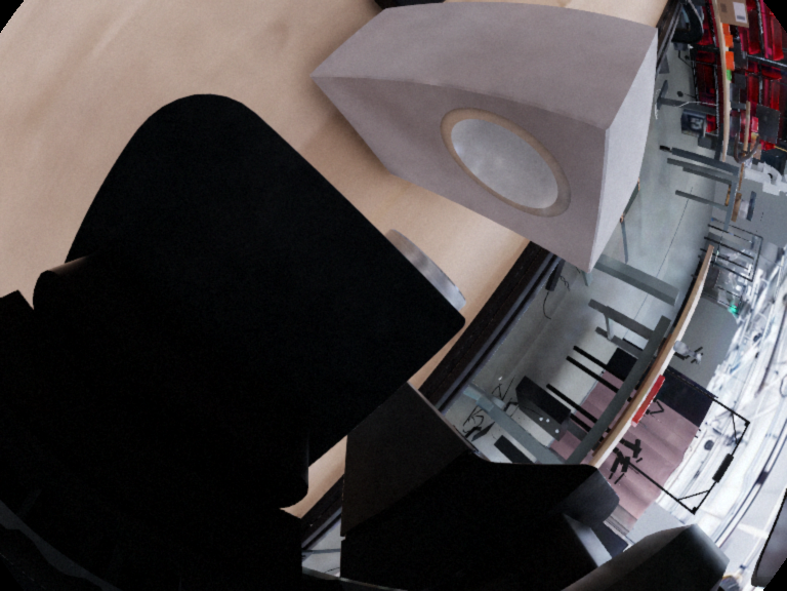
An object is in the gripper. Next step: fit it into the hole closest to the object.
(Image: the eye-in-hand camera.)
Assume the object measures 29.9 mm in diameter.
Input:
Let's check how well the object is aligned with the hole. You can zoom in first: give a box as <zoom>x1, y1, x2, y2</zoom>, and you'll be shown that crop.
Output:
<zoom>340, 40, 680, 380</zoom>
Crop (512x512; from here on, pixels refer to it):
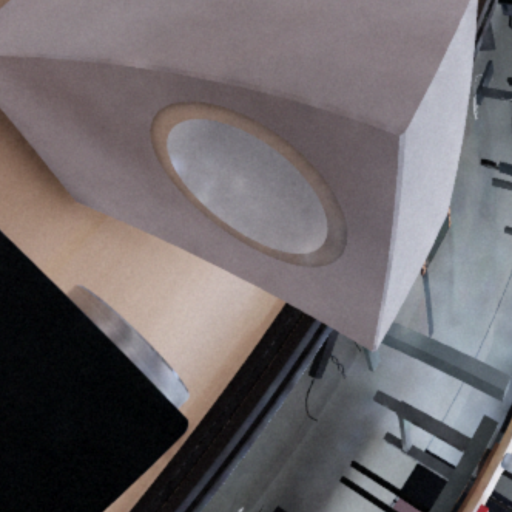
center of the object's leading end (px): [132, 340]
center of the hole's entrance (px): [244, 190]
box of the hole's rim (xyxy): [167, 119, 327, 253]
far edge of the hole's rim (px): [222, 220]
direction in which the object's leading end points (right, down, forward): [0.70, -0.71, -0.03]
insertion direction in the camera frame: [0.60, -0.80, -0.02]
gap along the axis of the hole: 30.3 mm
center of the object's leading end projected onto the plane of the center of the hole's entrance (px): [222, 220]

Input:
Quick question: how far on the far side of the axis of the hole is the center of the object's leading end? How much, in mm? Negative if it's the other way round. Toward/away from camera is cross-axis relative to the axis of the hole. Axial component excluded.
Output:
15.8

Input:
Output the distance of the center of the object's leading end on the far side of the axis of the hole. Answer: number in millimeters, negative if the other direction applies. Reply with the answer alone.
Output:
15.8

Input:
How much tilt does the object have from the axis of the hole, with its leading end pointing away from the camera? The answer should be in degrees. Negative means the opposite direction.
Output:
0
